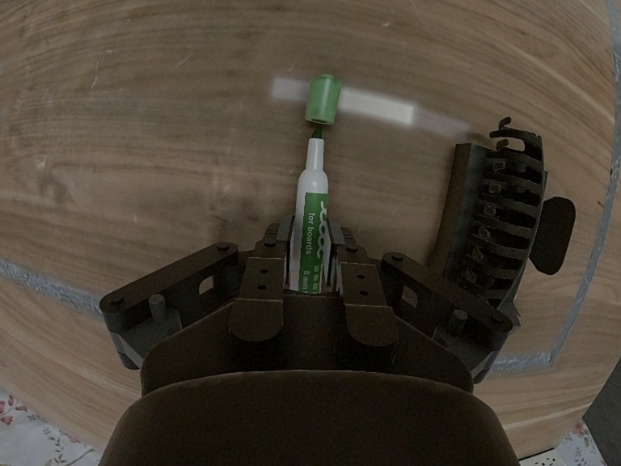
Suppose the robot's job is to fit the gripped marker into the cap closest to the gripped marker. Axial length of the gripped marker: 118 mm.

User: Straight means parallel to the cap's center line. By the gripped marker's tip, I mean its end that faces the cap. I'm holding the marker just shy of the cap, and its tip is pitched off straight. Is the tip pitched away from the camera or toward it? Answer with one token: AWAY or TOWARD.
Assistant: AWAY
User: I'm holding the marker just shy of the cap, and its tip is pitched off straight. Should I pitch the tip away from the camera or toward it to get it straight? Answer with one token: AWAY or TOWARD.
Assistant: TOWARD
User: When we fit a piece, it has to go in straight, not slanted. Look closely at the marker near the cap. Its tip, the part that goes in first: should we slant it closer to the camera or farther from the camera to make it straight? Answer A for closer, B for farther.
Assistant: A
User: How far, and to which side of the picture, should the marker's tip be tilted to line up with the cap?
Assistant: 6° to the right
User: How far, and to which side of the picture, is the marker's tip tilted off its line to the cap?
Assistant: 6° to the left
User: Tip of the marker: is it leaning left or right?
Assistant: Left.
